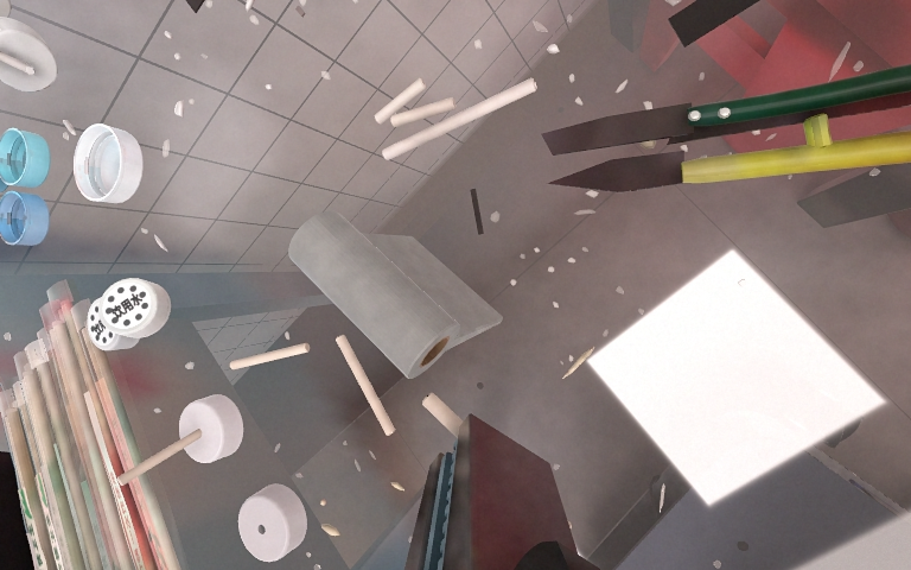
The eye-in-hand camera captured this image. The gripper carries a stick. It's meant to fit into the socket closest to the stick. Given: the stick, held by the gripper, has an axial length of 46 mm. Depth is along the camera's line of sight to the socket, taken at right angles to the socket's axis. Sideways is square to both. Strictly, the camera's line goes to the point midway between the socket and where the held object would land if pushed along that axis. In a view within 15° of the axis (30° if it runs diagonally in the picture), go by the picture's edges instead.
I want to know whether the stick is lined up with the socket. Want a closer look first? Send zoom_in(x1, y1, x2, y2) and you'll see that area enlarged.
zoom_in(350, 330, 480, 460)
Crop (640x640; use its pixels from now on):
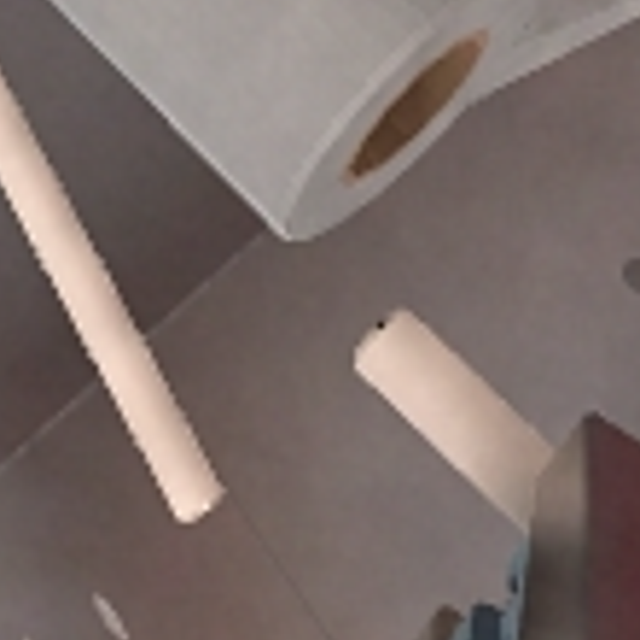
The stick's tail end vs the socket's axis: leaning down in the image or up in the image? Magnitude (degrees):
2° up
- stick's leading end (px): (376, 333)
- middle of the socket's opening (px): (416, 107)
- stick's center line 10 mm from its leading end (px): (512, 464)
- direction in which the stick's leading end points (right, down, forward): [-0.73, -0.61, 0.30]
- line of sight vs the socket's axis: 78°
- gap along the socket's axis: 6.5 mm
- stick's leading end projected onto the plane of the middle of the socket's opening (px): (292, 247)
